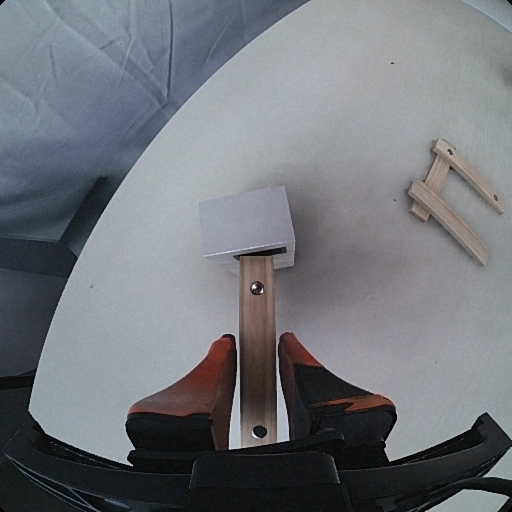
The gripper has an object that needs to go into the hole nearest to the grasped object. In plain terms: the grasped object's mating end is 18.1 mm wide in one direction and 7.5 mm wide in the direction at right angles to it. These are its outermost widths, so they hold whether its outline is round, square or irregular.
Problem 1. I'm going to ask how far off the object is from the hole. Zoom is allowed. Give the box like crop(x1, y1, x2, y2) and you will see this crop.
crop(150, 210, 310, 370)
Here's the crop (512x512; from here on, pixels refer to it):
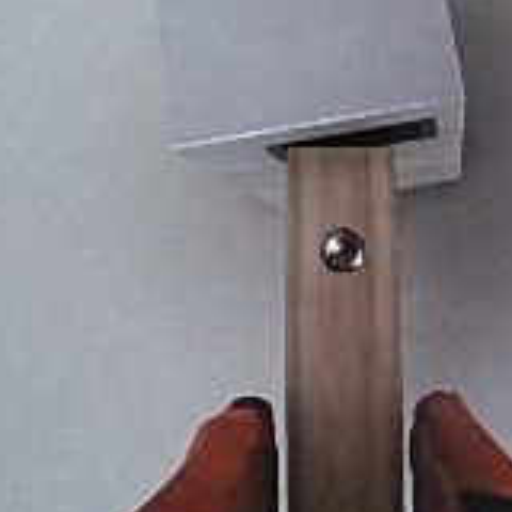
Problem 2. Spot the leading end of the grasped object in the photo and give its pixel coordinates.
x=339, y=153
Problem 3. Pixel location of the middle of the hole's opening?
x=354, y=141
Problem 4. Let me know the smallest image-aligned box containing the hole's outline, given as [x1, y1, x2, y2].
[278, 121, 423, 159]
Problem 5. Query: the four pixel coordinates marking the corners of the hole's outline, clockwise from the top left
x=278, y=145, x=421, y=121, x=423, y=137, x=294, y=159
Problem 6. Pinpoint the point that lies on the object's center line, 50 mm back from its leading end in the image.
x=344, y=450
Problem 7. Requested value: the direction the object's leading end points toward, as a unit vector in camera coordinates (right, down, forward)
[-0.01, -0.93, 0.36]
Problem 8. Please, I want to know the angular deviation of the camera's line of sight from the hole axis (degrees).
78°
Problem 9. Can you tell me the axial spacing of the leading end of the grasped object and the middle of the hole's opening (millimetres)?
2 mm
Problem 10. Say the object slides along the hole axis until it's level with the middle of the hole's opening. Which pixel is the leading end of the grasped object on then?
x=338, y=143
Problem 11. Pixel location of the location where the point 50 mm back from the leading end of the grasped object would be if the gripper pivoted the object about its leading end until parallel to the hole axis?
x=382, y=443
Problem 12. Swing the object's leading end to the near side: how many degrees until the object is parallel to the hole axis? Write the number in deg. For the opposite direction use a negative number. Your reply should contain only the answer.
9
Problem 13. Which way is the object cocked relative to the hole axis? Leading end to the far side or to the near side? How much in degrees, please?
far side, 9°
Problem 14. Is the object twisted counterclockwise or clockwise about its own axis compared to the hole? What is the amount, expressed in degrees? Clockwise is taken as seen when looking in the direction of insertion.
clockwise, 11°
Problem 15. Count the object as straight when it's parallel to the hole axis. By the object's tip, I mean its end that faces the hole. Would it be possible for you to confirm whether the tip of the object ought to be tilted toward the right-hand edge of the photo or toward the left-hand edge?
It ought to be tilted toward the left-hand edge.
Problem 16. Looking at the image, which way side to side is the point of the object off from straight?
Right
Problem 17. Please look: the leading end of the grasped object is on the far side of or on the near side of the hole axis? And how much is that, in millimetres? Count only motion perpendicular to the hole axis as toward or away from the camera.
Unclear from this view: probably between 6 mm to the near side and 6 mm to the far side. A closer look or another angle would help.
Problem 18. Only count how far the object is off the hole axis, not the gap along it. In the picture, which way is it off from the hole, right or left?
left
